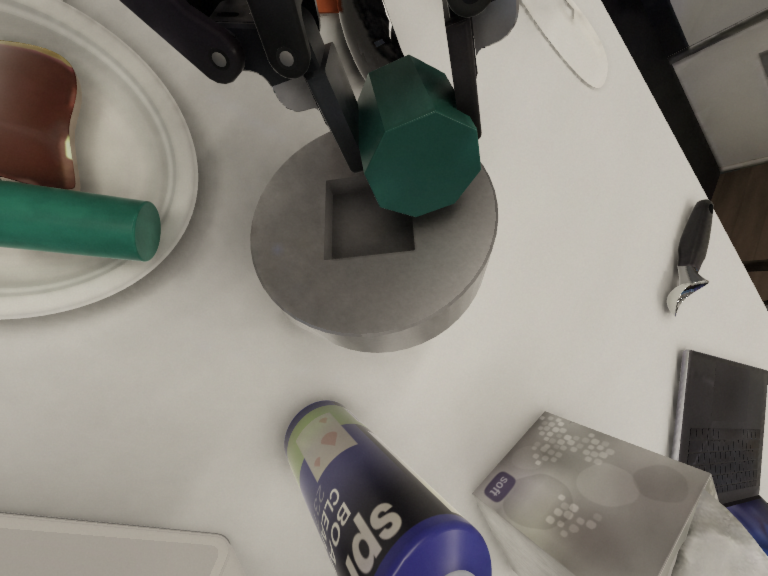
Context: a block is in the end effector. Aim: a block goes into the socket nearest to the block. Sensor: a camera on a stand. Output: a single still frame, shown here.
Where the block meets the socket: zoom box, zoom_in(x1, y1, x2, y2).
zoom_in(180, 50, 570, 440)
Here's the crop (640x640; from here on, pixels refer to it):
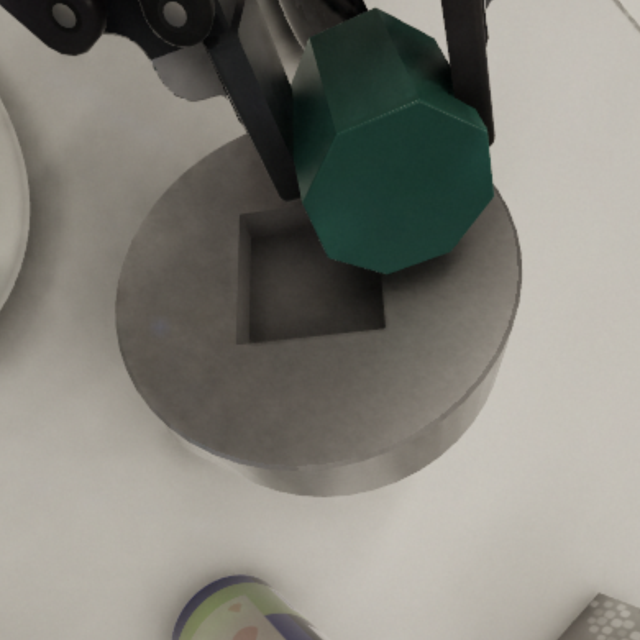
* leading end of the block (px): (400, 210)
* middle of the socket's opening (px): (307, 267)
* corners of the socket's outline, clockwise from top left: (239, 214), (374, 195), (385, 328), (235, 345)
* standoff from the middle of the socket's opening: 6 mm
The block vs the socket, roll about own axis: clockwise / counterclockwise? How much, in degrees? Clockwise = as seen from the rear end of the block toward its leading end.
counterclockwise, 9.4 degrees
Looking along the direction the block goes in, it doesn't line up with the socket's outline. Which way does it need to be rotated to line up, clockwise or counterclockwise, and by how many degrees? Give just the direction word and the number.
clockwise 9.4
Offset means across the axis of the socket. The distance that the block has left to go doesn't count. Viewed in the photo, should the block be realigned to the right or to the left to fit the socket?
Left
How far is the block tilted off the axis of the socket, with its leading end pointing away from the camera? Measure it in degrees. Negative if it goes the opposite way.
-11.8
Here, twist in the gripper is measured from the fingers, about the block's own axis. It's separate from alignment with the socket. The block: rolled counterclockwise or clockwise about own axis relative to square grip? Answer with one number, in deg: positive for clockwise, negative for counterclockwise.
-11.0
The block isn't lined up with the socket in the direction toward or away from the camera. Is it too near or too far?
Too far
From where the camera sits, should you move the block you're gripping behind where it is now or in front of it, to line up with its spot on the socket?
In front
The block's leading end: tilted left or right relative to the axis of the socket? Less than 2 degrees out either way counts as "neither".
right
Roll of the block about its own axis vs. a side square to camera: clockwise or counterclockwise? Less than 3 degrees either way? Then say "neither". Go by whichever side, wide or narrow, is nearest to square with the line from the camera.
neither
